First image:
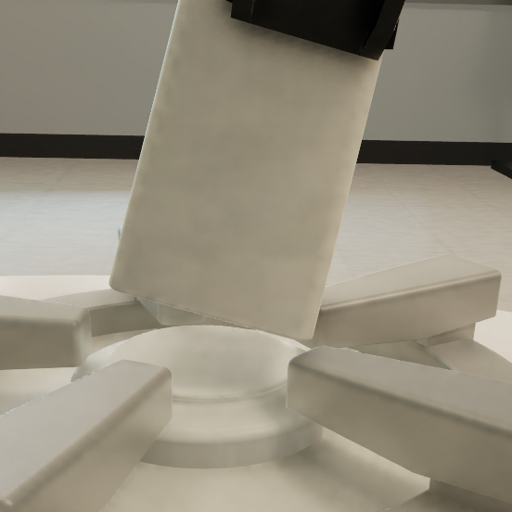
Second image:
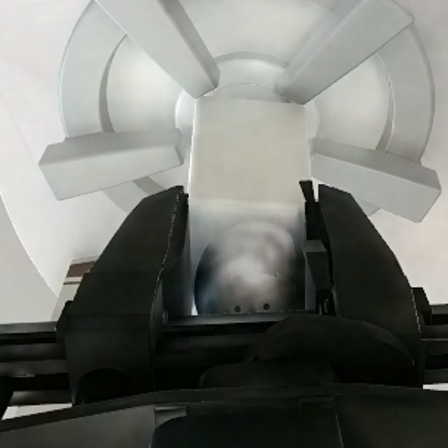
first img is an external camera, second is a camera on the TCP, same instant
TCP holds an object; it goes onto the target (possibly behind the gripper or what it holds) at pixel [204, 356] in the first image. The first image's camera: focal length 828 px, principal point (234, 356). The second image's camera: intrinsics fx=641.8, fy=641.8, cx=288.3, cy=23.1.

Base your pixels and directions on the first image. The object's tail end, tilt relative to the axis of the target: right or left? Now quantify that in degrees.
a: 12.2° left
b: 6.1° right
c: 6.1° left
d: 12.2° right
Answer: d
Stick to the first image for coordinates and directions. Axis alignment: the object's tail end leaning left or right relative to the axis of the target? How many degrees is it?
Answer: 12.2° right
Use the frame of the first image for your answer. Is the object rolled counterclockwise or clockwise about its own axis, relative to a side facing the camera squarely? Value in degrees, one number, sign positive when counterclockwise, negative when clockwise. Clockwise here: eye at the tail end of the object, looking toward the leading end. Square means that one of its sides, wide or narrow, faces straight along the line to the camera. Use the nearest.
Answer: -3.2
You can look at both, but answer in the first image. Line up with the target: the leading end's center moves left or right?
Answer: Left
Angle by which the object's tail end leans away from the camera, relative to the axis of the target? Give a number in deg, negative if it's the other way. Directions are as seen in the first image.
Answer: -3.6
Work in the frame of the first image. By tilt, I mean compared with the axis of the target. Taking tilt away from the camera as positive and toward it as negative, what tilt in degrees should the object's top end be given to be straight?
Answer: +3.6°
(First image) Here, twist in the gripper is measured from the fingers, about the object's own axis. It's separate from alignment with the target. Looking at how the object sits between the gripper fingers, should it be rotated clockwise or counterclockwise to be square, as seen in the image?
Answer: Counterclockwise
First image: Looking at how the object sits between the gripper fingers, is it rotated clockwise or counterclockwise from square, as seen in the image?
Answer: Clockwise
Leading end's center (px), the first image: (222, 283)
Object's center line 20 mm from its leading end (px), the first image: (248, 176)
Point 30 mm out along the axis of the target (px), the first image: (205, 197)
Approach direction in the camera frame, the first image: [-0.02, 0.93, 0.37]
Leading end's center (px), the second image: (246, 149)
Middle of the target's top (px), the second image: (246, 129)
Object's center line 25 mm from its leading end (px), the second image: (246, 190)
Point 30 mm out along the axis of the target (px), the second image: (241, 190)
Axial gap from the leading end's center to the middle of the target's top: 15 mm
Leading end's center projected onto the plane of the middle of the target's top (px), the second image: (248, 121)
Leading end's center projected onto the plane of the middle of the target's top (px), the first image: (221, 358)
